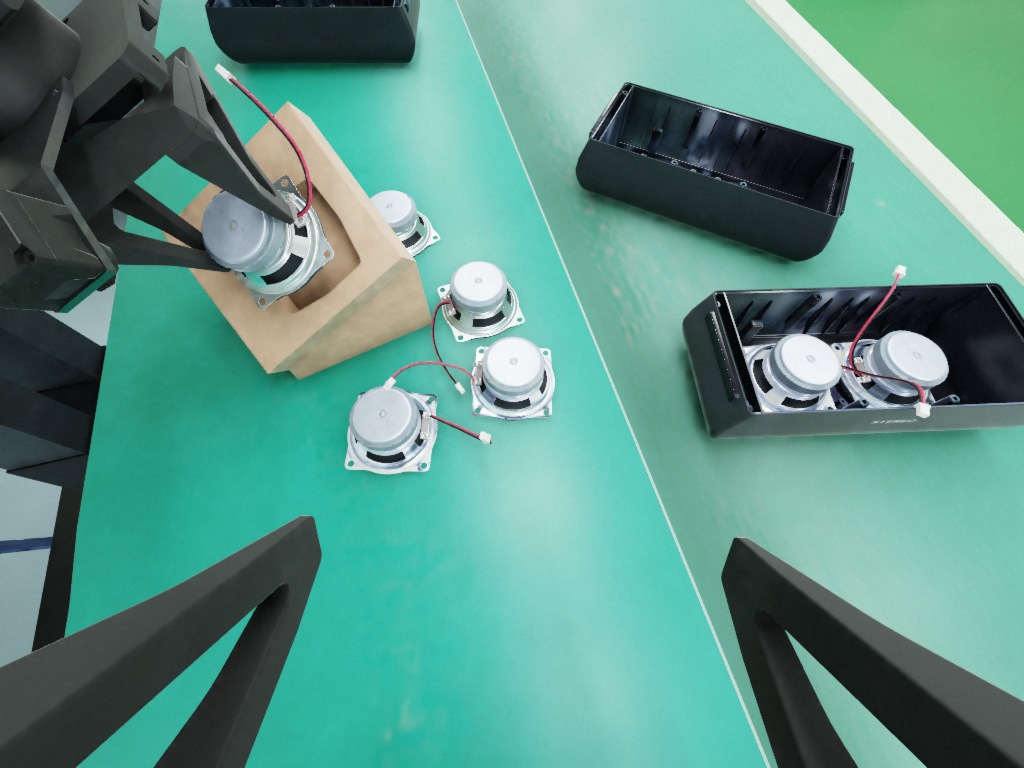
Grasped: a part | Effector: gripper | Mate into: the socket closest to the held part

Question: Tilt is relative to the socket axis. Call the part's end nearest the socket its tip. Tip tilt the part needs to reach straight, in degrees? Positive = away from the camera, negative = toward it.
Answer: +2°
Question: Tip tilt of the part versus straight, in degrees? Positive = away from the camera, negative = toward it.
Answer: -2°
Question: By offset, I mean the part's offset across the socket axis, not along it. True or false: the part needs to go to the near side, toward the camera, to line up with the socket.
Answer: True
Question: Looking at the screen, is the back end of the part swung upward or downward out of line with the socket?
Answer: upward
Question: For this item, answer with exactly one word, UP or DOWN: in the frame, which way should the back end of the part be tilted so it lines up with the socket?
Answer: DOWN
